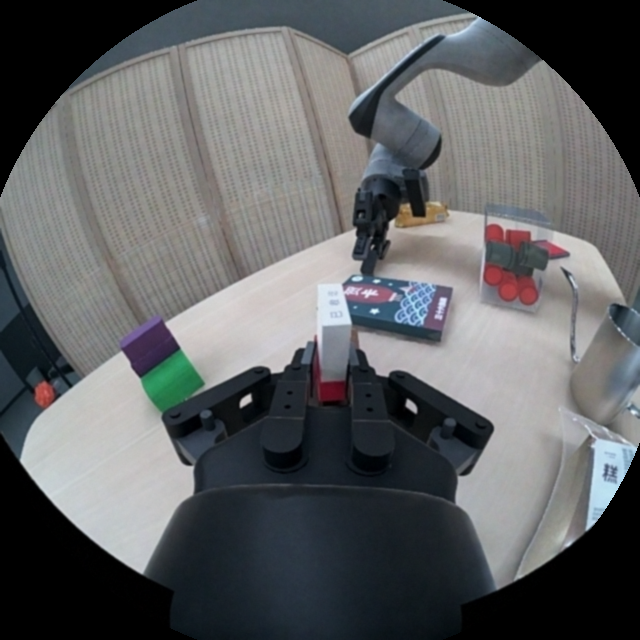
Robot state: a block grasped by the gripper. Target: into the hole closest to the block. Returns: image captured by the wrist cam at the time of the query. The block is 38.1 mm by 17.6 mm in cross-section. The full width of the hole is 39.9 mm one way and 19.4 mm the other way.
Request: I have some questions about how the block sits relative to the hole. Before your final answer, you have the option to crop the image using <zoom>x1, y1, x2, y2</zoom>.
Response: <zoom>230, 260, 400, 430</zoom>
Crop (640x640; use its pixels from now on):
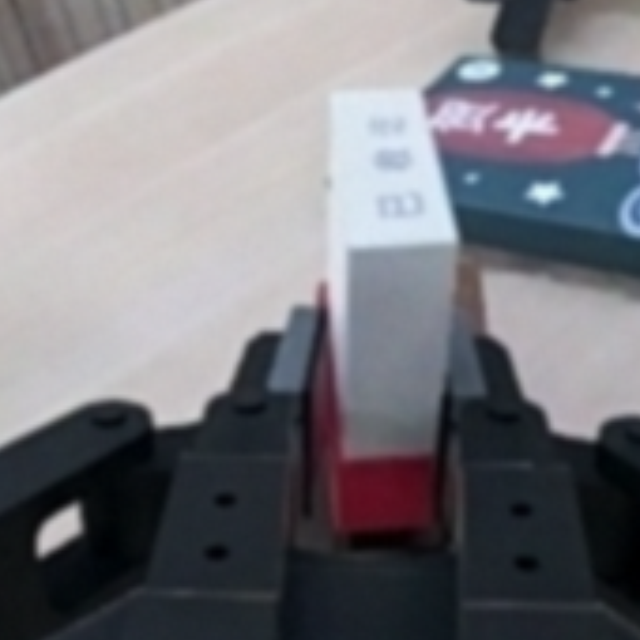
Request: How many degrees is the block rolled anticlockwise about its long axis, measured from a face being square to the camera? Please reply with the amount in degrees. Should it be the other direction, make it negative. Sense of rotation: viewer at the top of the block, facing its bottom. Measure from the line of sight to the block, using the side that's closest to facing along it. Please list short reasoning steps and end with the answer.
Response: Across its bottom, its midline runs from (328, 442) to (423, 435)
Square to the camera, that would run from (328, 437) to (424, 441)
So it's rolled about 8° anticlockwise
Answer: +8
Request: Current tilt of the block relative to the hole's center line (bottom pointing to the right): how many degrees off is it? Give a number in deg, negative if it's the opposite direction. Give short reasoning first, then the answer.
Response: Bottom at (376, 439)
50 mm back along its center line: (384, 242)
If it were straight, that would be at (318, 218)
The difference has a component of 57.5 px to the right
At about 6.82 px/mm, that's 57.5 / 6.82 = 8.4 mm
Its top leans asin(8.4 / 50) = 10° that way, so its bottom points to the left
Answer: -10
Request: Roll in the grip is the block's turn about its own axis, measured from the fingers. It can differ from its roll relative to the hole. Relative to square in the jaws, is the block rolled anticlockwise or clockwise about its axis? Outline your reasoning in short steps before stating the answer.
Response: Across its bottom, its midline runs from (328, 442) to (423, 435)
Square in the fingers, that would run from (328, 437) to (424, 440)
So it's rolled about 7° anticlockwise
Answer: Anticlockwise
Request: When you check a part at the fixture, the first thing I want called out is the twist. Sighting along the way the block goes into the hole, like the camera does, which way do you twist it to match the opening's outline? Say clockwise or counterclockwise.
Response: clockwise
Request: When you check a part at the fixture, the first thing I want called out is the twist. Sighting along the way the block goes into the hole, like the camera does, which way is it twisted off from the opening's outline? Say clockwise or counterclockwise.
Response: counterclockwise
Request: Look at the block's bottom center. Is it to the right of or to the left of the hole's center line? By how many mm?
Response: Left, 0.9 mm
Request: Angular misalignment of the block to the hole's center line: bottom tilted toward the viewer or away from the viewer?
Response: Away
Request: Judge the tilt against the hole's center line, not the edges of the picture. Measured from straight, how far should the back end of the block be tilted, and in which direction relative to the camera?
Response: 10°, away from the camera
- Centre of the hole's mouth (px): (387, 463)
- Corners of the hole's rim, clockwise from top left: (342, 394), (435, 384), (441, 544), (332, 554)
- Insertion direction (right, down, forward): [0.20, 0.81, 0.55]
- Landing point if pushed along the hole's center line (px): (382, 462)
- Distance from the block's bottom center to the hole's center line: 1.1 mm
